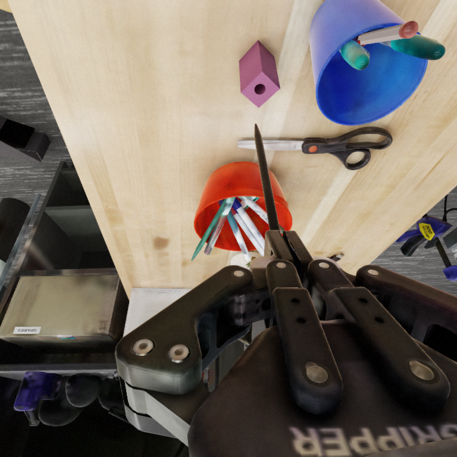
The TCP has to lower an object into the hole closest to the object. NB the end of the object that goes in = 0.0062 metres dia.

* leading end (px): (255, 124)
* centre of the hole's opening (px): (259, 89)
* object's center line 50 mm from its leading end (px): (261, 158)
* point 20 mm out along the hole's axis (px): (261, 102)
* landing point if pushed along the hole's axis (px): (252, 95)

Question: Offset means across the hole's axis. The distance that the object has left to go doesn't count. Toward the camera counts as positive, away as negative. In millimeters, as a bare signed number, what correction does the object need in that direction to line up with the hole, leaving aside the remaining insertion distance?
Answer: 5

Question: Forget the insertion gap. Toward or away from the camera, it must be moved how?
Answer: Toward the camera

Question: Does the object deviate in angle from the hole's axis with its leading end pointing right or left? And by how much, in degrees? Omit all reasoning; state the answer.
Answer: left, 3°

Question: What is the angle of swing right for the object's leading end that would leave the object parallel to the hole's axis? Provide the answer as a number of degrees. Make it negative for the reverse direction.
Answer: 3

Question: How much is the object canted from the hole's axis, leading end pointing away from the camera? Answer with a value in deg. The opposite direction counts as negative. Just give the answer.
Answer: 7

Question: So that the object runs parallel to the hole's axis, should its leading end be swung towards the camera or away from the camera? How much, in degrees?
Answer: towards, 7°
